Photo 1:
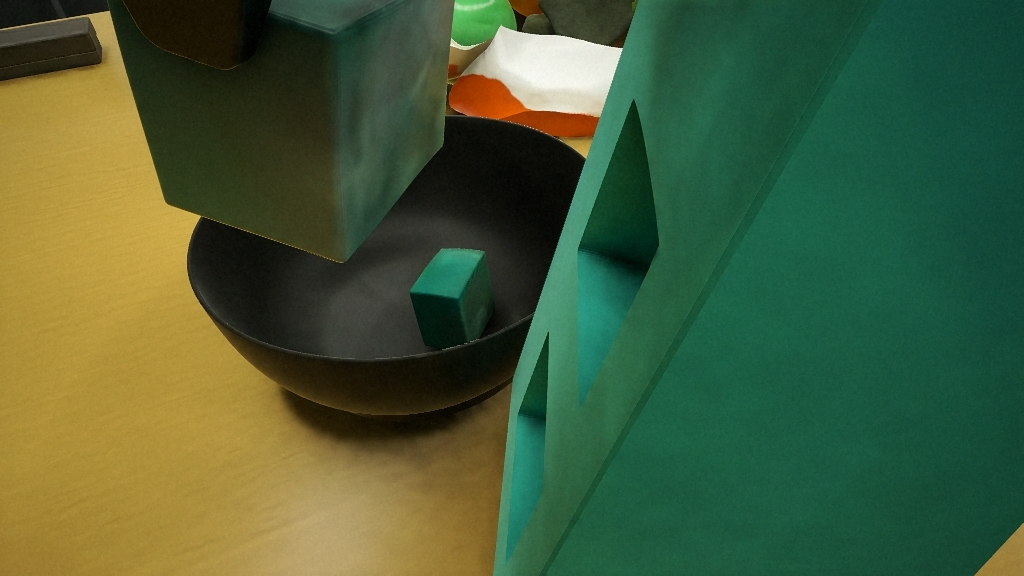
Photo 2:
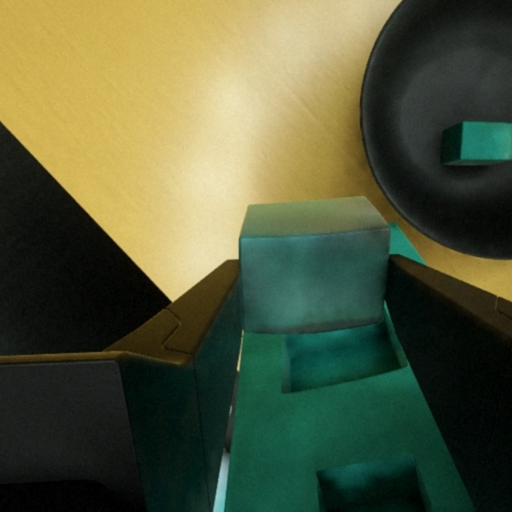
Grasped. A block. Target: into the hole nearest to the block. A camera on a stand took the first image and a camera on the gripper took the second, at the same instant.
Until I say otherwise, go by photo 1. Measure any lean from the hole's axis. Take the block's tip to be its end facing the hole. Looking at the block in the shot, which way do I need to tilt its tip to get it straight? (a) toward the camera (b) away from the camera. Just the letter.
b

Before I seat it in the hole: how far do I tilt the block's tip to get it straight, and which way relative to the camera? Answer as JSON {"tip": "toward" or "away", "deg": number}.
{"tip": "away", "deg": 11.1}

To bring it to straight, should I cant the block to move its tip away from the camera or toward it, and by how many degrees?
Tip away from the camera, 11.1°

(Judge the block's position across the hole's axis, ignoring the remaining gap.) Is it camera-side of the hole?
Yes.

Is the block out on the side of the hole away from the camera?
No

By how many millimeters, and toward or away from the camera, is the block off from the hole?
16.4 mm toward the camera.

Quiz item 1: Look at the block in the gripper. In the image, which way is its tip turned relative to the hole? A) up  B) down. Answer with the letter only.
B

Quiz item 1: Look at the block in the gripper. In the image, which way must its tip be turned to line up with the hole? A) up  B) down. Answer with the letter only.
A

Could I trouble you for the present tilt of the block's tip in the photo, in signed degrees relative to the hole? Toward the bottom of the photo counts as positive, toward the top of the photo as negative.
+4.0°

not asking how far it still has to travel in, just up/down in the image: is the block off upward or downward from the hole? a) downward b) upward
b

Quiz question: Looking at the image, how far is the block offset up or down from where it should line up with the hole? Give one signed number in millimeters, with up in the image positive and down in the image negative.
+14.7 mm

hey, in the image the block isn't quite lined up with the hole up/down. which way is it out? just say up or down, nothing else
up
